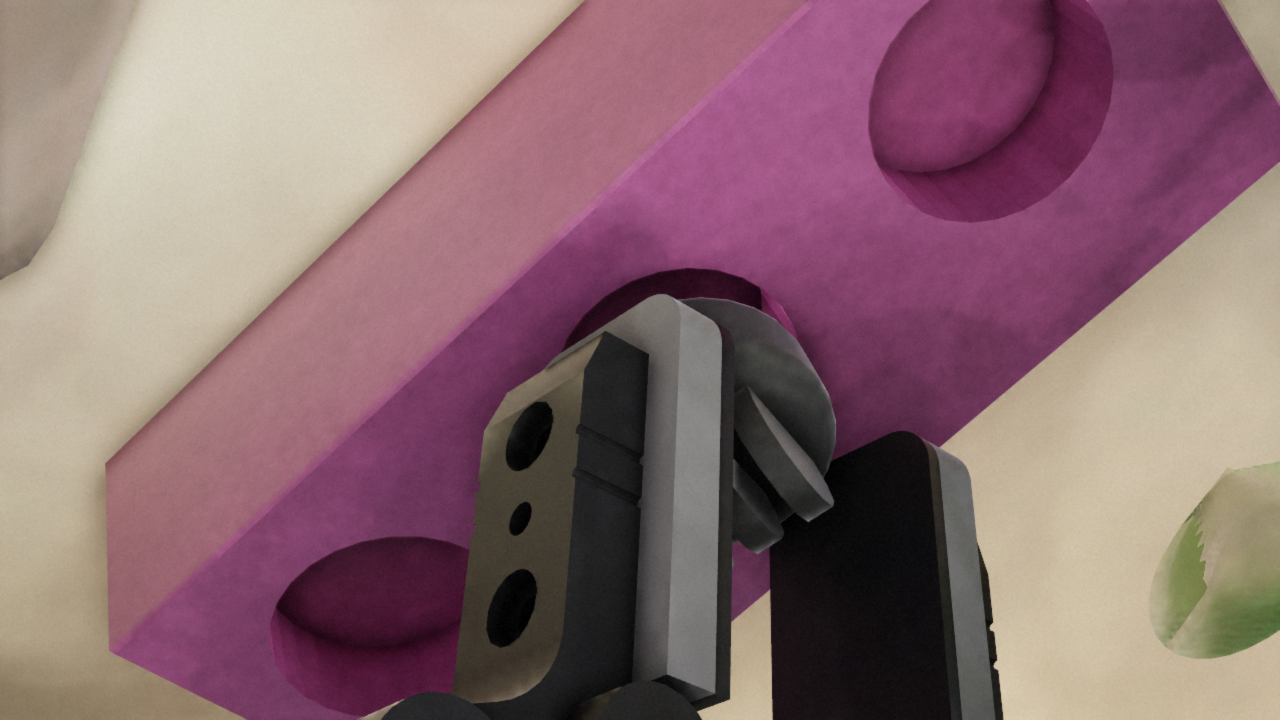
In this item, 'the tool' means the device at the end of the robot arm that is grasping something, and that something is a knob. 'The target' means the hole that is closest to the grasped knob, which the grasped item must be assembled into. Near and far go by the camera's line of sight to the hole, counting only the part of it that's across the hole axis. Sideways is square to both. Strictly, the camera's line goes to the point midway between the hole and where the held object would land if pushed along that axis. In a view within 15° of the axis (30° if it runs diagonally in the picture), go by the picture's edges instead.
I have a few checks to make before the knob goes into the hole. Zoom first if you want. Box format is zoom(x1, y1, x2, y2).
zoom(500, 20, 1040, 560)
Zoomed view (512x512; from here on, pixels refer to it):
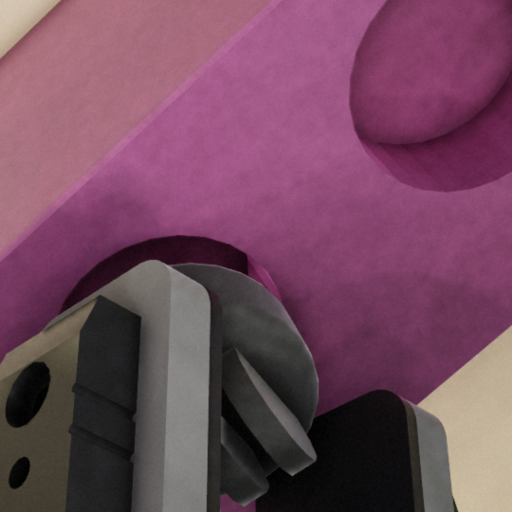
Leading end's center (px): [181, 360]
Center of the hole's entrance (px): [171, 341]
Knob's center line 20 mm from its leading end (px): [234, 479]
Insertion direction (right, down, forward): [-0.29, -0.55, 0.79]
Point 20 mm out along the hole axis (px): [230, 446]
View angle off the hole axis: 40 deg
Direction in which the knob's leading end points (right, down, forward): [-0.25, -0.58, 0.78]
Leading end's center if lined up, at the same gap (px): [188, 372]
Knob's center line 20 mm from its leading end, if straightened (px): [243, 472]
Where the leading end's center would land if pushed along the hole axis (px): [163, 329]
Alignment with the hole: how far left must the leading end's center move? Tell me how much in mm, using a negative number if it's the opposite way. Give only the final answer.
-0.1
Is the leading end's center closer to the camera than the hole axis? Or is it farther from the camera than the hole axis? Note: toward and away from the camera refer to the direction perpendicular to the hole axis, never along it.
Closer
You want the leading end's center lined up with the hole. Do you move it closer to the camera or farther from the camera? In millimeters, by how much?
Farther, 2.1 mm
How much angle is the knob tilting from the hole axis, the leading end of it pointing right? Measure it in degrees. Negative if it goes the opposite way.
3
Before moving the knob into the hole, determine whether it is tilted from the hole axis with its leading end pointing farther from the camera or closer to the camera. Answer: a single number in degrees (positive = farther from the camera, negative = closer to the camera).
-1
